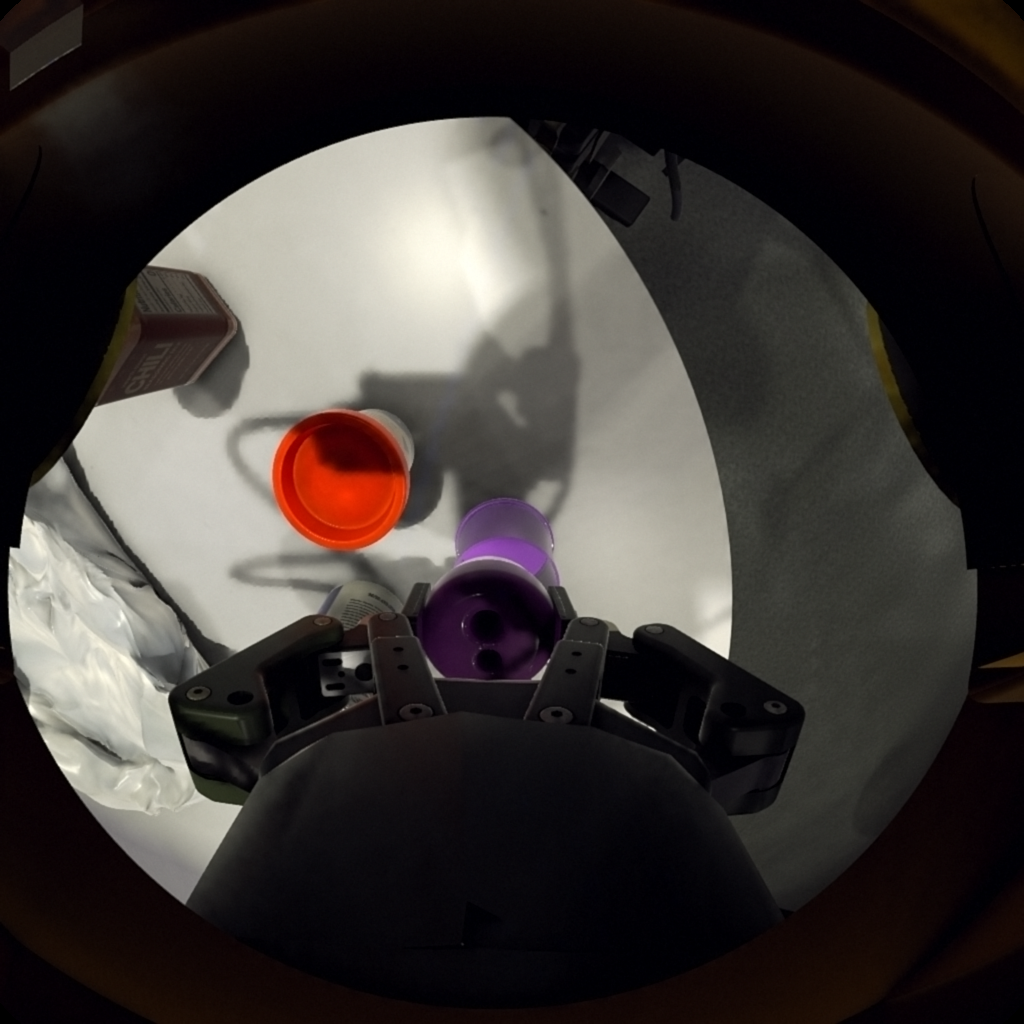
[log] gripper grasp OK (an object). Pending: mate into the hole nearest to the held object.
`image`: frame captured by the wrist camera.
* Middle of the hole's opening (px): (505, 587)
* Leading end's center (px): (489, 606)
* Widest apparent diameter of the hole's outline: 103 px
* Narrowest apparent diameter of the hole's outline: 90 px
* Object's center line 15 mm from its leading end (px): (488, 624)
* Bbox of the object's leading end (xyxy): [436, 556, 542, 652]
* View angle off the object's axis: 24.0 degrees
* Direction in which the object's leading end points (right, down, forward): [-0.03, -0.22, 0.97]
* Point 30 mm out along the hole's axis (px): (505, 629)
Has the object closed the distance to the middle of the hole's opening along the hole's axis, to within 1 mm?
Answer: No
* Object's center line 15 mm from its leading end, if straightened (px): (488, 628)
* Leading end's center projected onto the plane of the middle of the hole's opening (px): (490, 590)
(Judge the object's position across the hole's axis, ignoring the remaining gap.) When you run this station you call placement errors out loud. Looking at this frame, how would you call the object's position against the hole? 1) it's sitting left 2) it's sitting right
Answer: 1
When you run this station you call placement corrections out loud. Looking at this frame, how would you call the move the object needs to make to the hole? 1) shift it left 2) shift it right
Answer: 2
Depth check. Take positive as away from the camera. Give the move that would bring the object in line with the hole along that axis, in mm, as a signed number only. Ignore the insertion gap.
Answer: -1
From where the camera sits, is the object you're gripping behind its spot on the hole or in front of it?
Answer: Behind
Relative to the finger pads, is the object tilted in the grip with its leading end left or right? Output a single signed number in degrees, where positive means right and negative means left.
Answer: 0.2
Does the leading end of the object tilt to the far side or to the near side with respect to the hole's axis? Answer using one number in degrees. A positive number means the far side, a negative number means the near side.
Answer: 7.0
